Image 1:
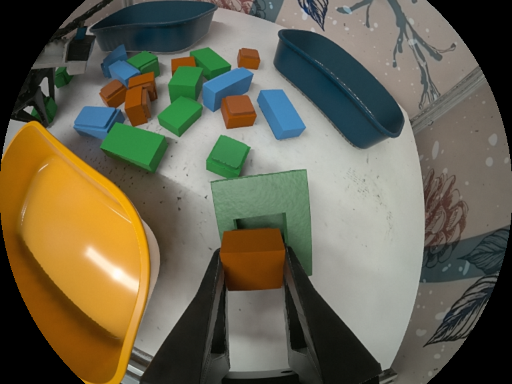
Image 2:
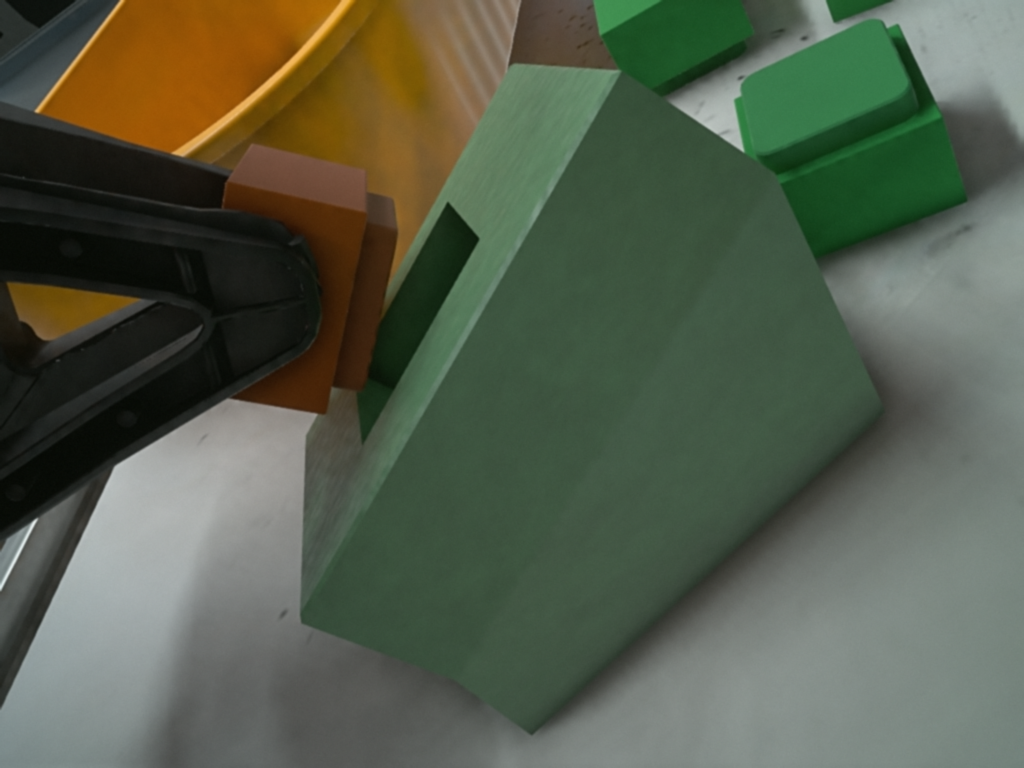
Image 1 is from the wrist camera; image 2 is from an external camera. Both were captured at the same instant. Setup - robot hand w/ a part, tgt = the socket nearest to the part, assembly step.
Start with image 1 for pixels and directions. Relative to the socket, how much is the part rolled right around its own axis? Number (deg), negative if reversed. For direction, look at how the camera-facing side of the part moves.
4.7
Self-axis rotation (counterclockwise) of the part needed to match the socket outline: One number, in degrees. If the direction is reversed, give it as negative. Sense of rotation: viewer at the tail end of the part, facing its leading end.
4.7
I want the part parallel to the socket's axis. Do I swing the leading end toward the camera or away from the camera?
Away
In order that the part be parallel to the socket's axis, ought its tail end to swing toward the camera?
Yes
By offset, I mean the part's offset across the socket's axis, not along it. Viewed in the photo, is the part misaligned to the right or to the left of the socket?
Left
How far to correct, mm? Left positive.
-7 mm
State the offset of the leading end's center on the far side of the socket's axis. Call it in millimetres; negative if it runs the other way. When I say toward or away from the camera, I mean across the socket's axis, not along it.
1
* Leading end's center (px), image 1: (252, 245)
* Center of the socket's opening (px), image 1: (262, 240)
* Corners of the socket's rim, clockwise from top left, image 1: (233, 219), (285, 212), (289, 258), (241, 265)
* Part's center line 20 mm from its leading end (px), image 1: (253, 268)
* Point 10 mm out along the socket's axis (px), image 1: (264, 246)
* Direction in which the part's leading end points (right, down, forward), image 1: [-0.05, -0.39, 0.92]
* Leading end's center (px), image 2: (379, 292)
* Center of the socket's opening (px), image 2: (408, 313)
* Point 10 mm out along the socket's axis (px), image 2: (350, 283)
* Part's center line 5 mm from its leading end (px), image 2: (348, 285)
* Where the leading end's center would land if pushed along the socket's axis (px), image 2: (403, 304)
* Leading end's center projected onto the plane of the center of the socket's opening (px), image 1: (252, 242)
